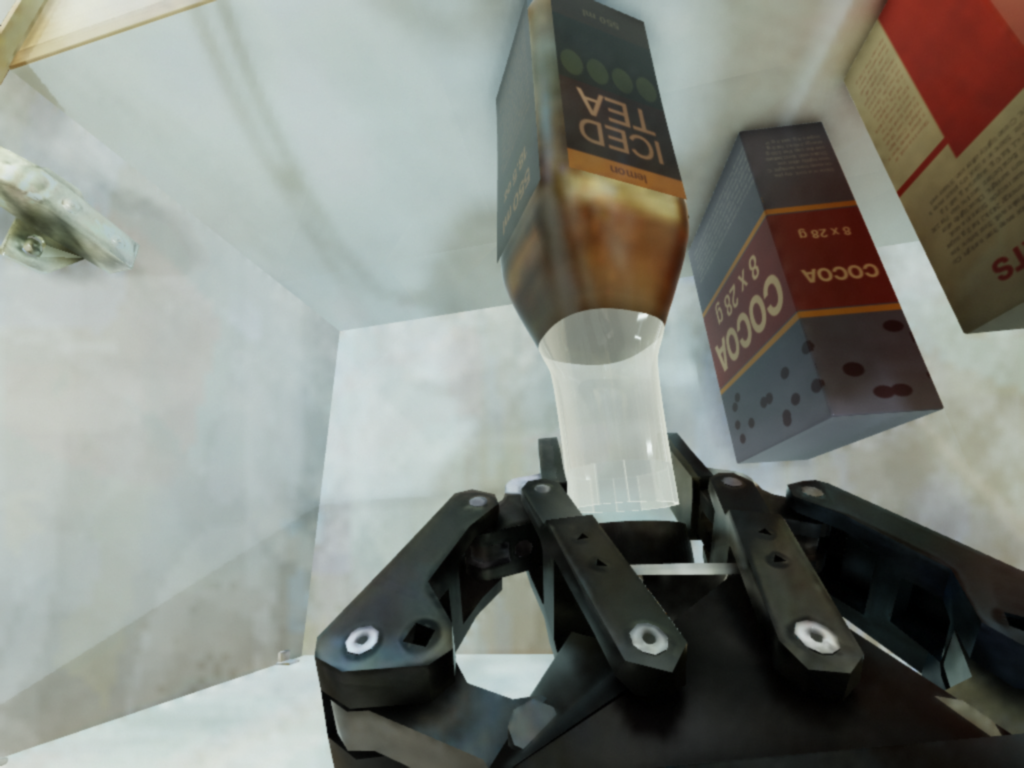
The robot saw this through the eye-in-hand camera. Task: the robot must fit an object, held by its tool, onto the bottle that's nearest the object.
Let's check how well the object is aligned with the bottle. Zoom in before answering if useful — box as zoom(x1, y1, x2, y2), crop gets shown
zoom(500, 430, 720, 650)
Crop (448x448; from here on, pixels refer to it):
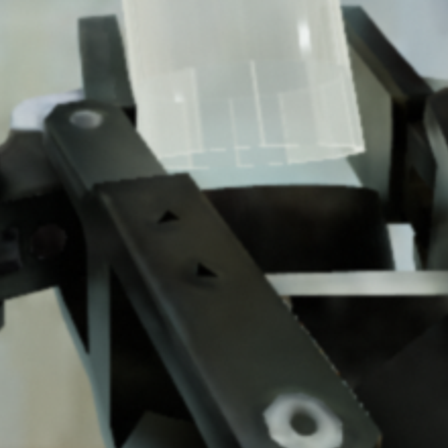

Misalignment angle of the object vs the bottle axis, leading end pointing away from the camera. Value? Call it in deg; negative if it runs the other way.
+4

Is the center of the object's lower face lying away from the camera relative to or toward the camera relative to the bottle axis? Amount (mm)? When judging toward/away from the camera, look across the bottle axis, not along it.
Can't tell exactly from this view: probably between 7.0 mm toward and 10.0 mm away. I'd look again from closer, or from another side.

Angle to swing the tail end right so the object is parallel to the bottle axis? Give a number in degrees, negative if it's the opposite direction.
0

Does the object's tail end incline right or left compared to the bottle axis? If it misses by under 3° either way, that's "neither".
neither

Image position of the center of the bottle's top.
(249, 158)

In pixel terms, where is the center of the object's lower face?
(248, 202)

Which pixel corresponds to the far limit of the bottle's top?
(250, 166)

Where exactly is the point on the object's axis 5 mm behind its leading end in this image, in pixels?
(252, 234)

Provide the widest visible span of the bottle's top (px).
228 px

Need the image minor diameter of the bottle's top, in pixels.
19 px

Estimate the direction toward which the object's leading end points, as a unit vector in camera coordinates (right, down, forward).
[-0.02, -0.90, 0.43]

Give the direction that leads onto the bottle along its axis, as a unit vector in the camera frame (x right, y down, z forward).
[-0.04, -0.93, 0.36]

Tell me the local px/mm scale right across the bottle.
6.4

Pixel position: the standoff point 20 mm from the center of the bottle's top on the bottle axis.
(267, 295)

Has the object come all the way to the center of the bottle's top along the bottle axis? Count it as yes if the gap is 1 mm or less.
no

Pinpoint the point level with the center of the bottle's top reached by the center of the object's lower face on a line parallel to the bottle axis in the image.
(243, 161)

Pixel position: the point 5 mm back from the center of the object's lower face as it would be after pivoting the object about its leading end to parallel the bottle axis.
(252, 234)

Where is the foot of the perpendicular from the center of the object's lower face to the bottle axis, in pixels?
(254, 200)
